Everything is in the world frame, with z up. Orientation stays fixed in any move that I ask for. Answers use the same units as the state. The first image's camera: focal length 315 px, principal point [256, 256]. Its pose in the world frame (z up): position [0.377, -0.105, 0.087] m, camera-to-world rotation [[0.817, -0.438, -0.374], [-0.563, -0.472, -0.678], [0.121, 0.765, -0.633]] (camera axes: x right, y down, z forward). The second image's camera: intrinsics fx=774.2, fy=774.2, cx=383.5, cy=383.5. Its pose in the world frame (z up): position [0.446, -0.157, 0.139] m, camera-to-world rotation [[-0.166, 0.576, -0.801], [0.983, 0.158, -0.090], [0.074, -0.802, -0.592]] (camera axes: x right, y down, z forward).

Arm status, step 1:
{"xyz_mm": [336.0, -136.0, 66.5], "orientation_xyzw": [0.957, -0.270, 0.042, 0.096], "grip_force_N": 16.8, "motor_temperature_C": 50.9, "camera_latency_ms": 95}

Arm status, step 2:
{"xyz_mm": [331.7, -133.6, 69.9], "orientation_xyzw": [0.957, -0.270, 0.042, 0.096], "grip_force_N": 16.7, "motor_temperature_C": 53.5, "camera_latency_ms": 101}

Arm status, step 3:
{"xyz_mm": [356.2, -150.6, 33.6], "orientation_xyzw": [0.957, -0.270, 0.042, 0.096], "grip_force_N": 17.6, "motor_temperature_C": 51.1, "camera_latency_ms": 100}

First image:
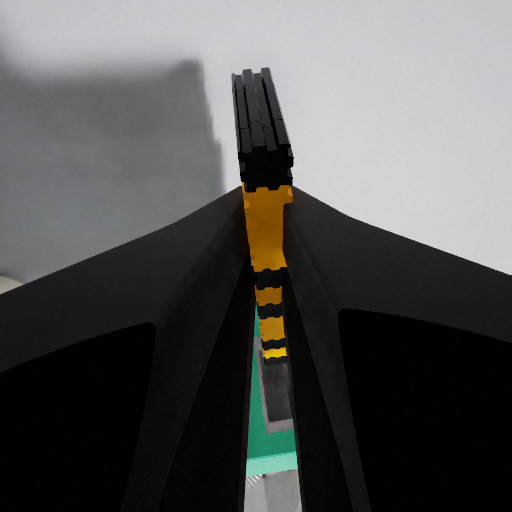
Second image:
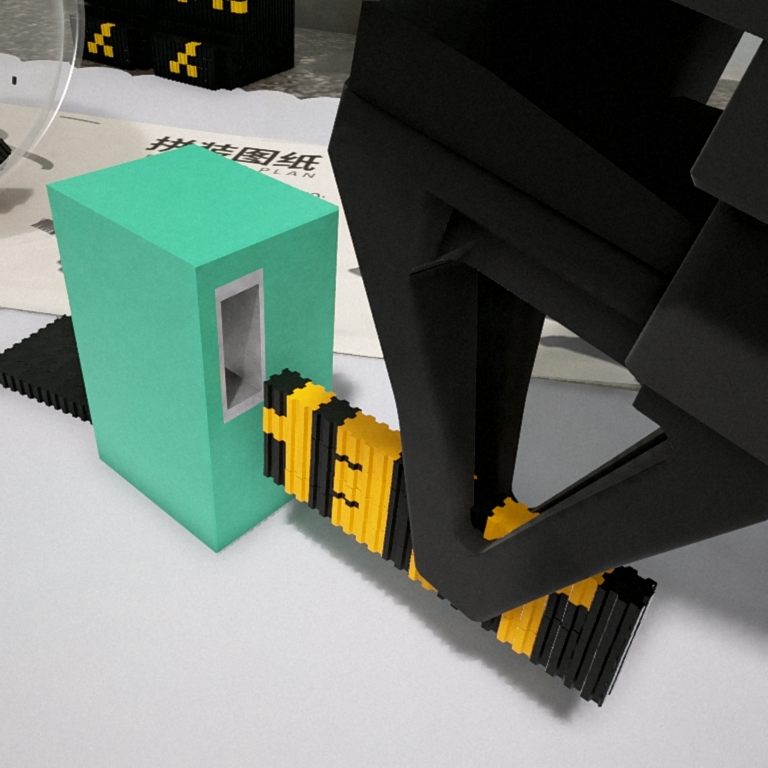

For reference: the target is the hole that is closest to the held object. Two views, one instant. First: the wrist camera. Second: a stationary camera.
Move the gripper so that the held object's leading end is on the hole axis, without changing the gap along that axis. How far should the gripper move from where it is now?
[-0.7, 0.4, 12.6]

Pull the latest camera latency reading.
100 ms
